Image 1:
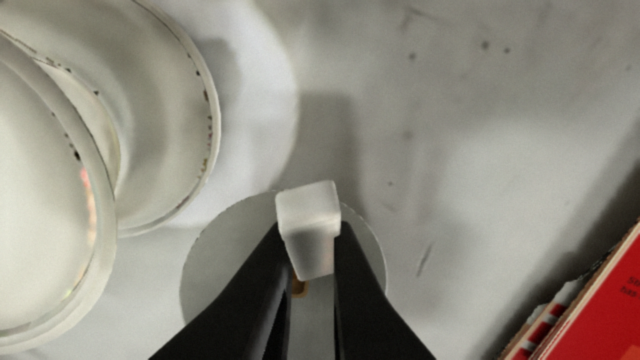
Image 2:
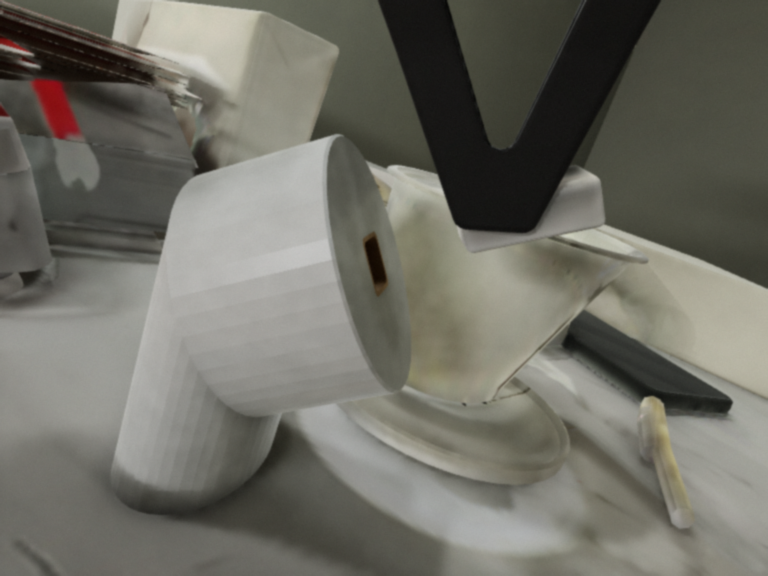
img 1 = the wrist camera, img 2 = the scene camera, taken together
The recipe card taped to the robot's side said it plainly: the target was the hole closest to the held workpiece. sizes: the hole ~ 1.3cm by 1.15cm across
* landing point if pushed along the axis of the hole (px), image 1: [318, 293]
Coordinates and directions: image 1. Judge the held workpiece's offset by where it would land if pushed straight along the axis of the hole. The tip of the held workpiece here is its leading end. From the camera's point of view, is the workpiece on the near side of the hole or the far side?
The near side.
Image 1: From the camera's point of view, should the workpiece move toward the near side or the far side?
Toward the far side.
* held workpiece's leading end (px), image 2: [455, 225]
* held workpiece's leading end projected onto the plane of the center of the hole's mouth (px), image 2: [360, 248]
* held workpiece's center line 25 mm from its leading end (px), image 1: [305, 207]
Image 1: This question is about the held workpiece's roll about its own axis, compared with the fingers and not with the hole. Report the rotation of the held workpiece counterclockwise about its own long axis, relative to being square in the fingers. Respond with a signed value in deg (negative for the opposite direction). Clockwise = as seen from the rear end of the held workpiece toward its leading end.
11
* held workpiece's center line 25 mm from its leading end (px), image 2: [584, 194]
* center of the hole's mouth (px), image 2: [376, 262]
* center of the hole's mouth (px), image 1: [282, 275]
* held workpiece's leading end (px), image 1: [314, 262]
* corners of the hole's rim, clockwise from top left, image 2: [363, 242], [375, 235], [387, 281], [376, 292]
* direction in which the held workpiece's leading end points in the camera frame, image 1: [0.06, 0.57, 0.82]
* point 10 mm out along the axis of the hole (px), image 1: [278, 260]
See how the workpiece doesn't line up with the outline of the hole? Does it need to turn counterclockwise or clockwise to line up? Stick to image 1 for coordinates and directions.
clockwise
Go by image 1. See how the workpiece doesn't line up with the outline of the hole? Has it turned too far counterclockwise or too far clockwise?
counterclockwise
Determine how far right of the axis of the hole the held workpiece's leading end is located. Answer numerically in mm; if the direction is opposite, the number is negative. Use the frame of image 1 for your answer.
9
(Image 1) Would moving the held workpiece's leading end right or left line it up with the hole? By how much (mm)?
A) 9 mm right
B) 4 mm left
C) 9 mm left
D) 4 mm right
C
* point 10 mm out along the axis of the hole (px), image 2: [418, 253]
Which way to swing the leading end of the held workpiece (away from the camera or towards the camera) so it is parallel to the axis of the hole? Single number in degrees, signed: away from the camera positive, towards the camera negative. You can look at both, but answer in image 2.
0
